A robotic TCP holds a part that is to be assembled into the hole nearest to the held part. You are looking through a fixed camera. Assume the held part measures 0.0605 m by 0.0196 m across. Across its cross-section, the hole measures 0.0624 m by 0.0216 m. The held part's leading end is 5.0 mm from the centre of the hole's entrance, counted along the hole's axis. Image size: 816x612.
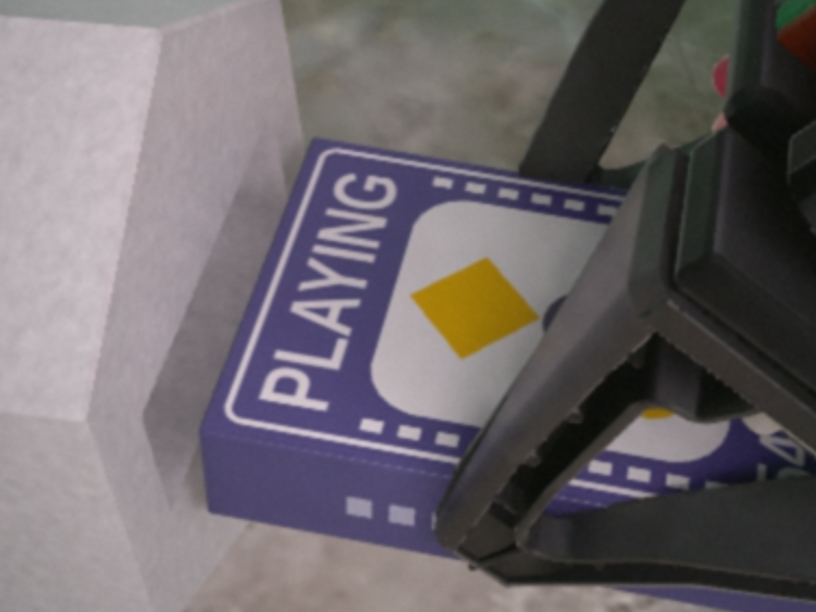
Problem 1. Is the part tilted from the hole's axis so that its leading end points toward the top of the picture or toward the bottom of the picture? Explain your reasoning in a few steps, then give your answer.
Leading end at x=261, y=313
30 mm back along its center line: x=456, y=348
If it were straight, that would be at x=456, y=334
The difference has a component of 13.7 px toward the bottom of the picture
At about 6.74 px/mm, that's 13.7 / 6.74 = 2.0 mm
Its rear end leans asin(2.0 / 30) = 4° that way, so its leading end points toward the top of the picture
So: up
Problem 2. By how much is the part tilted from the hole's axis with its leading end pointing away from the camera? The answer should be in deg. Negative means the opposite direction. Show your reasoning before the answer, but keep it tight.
If it were straight, the part would be seen about 73° from end-on
It's seen about 78° from end-on
Its rear end leans 78 - 73 = 5° further from the camera, so its leading end points nearer to the camera
So: -5
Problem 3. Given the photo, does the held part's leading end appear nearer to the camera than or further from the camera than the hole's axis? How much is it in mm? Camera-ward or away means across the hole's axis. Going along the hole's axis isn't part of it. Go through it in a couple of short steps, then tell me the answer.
Leading end at x=261, y=313, hole at x=224, y=298
Gap along the axis ≈ 5.0 mm
Pushed straight in, it lands at x=230, y=309
Its miss has a component of 7.2 px further from the camera
Scale that way ≈ 2.07 px/mm
Offset = 7.2 / 2.07 = 3.5 mm
So: further, 3.5 mm
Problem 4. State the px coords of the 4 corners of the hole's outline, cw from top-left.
x=271, y=108, x=289, y=207, x=171, y=513, x=141, y=416
